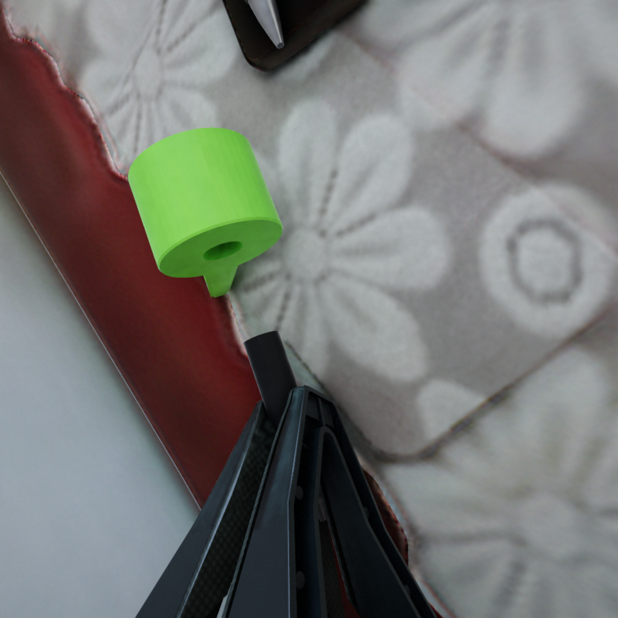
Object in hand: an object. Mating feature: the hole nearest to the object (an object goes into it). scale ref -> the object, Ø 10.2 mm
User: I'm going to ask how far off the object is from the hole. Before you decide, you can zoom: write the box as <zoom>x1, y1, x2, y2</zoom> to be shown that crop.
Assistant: <zoom>150, 190, 410, 450</zoom>
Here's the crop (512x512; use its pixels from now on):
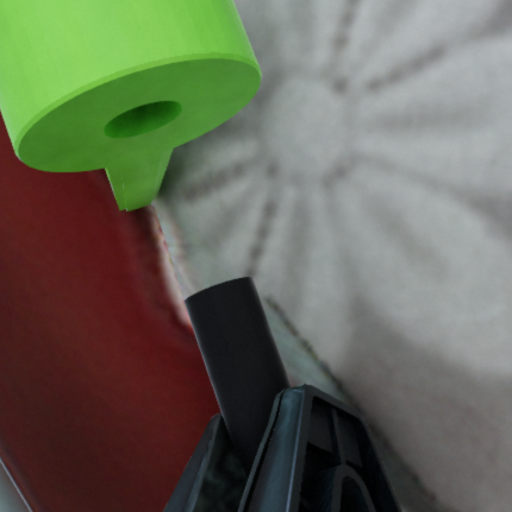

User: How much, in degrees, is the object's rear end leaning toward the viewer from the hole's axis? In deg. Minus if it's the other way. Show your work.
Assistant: If it were straight, the object would be seen about 82° from end-on
It's seen about 81° from end-on
Its rear end leans 82 - 81 = 1° toward the viewer, so its leading end points away from the viewer
Answer: 1

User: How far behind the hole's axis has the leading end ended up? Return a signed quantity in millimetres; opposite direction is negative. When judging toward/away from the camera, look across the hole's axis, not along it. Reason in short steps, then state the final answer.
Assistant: Leading end at (218, 290), hole at (143, 119)
Gap along the axis ≈ 24.2 mm
Pushed straight in, it lands at (161, 135)
Its miss has a component of 20.5 px away from the viewer
Scale that way ≈ 2.3 px/mm
Offset = 20.5 / 2.3 = 8.9 mm
Answer: 8.9

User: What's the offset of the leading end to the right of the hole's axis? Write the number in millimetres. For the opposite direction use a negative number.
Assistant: 1.6

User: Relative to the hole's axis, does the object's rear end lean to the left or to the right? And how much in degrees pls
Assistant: 1° left

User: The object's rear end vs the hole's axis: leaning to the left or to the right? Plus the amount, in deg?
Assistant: 1° left

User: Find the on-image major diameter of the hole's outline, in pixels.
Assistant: 83

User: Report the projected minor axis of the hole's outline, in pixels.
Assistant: 28

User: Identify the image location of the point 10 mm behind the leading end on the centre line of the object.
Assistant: (241, 357)

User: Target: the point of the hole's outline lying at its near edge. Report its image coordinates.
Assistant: (138, 106)

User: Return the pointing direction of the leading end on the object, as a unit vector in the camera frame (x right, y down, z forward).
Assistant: [-0.34, -0.92, 0.18]

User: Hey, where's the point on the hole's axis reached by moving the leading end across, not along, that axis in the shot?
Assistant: (204, 285)
